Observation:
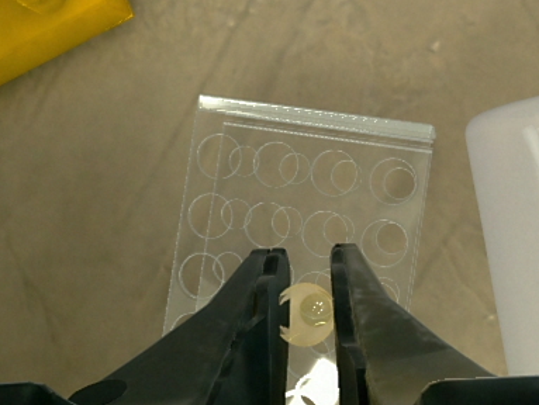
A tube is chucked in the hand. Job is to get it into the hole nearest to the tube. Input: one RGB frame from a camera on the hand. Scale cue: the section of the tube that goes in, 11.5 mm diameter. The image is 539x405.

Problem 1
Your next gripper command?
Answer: Swing the tube's back end 9 deg to the left and 8 deg toward the bottom of the picture, pivoting on its leading end. Move the tube 1 mm to the left and 4 mm toward the top of the picture. Then slide it straight in.

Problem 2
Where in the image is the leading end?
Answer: [316, 309]

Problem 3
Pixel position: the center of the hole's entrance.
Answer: [315, 295]

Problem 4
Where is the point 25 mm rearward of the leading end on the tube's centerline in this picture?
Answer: [313, 310]

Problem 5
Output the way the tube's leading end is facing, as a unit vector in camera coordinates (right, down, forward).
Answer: [-0.03, 0.18, 0.98]

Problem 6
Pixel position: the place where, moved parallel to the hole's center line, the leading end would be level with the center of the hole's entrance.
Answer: [318, 308]
